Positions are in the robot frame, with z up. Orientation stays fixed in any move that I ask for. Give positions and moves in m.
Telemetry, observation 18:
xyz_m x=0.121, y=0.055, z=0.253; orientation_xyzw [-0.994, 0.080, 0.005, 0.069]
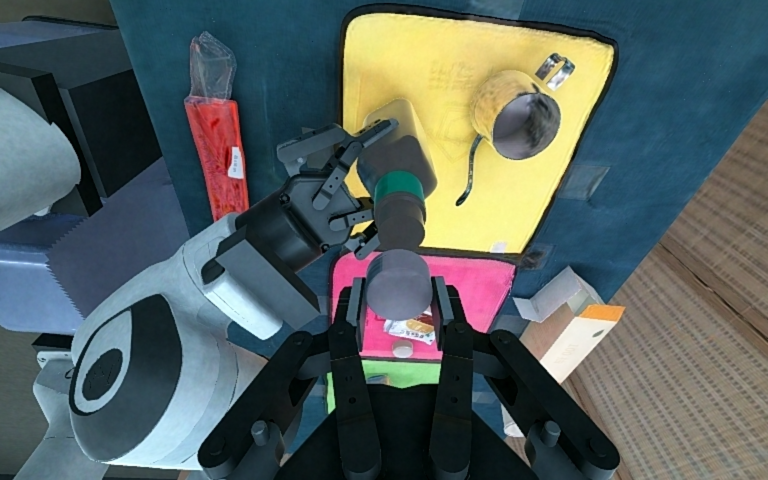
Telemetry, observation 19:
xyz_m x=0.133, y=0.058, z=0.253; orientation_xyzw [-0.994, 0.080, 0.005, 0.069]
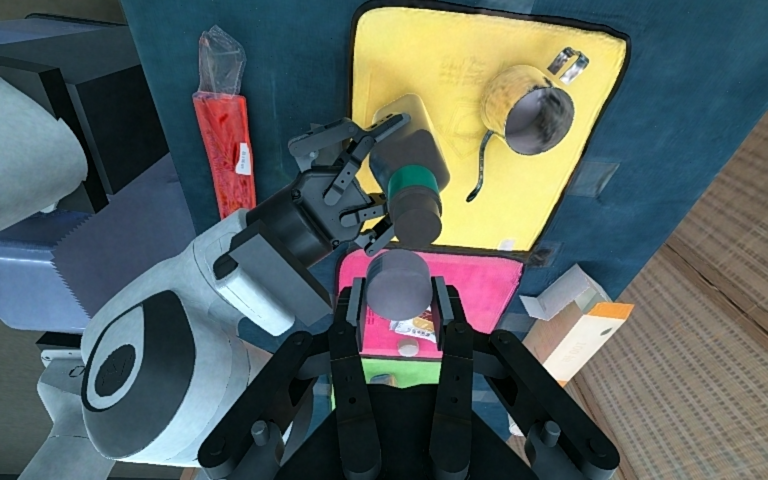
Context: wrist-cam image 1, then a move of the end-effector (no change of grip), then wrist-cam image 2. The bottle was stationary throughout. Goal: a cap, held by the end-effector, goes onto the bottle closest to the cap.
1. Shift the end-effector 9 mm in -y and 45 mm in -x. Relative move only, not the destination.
x=-0.045, y=-0.009, z=0.000
